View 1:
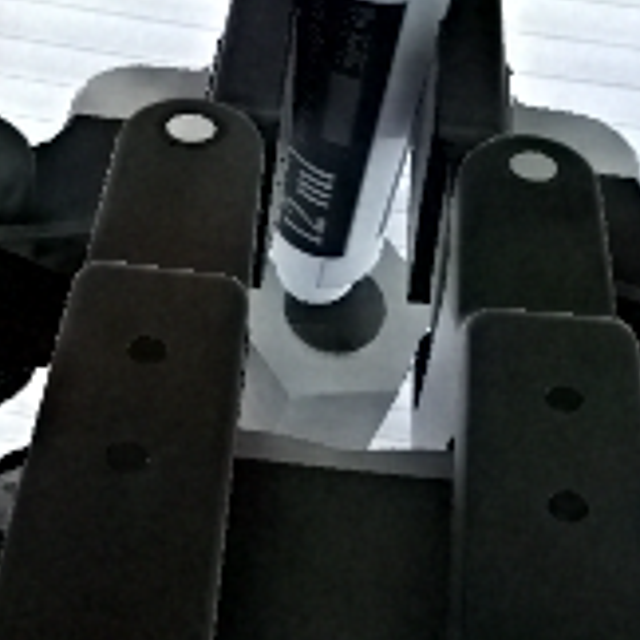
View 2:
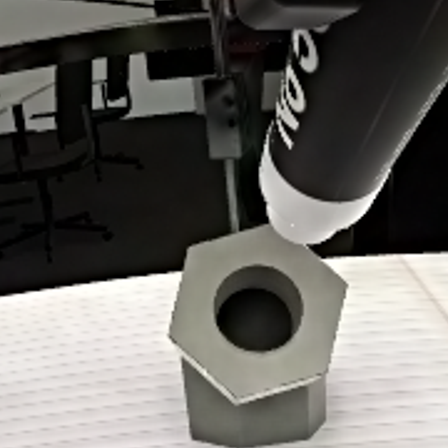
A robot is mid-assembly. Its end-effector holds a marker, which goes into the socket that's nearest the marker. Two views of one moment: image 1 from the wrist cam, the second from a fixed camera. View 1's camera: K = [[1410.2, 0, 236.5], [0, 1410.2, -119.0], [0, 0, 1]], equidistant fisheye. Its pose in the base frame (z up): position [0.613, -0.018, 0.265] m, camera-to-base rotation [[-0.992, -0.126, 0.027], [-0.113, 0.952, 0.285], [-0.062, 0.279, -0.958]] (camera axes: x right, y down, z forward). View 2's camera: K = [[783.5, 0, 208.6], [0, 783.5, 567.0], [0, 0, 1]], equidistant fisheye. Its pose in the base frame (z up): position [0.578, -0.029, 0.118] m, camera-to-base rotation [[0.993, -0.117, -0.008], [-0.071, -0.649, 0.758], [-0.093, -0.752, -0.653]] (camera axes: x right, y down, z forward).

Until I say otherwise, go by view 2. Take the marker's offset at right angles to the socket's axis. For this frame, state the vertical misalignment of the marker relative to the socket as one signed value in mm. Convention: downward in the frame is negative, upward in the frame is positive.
+11.3 mm
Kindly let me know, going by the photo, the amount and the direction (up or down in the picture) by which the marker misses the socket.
Up, 11.3 mm
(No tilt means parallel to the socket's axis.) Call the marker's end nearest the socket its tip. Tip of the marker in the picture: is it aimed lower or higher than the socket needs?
lower
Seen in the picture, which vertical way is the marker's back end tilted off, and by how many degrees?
Up, 6°
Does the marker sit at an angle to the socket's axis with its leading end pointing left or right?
left
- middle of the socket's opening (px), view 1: (334, 306)
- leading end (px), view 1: (317, 266)
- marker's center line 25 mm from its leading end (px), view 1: (331, 198)
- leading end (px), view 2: (304, 210)
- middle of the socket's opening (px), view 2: (258, 308)
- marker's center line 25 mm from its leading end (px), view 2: (332, 143)
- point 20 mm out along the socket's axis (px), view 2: (262, 291)
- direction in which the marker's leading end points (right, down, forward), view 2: [-0.03, -0.07, 1.00]
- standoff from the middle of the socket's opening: 34.0 mm
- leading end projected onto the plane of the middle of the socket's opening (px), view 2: (289, 254)
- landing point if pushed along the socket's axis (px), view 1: (286, 354)
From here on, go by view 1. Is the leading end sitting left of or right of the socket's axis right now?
left
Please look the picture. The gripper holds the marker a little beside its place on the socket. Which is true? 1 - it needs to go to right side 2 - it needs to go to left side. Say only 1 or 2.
1
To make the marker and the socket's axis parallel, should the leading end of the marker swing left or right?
left
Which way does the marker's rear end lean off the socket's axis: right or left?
left
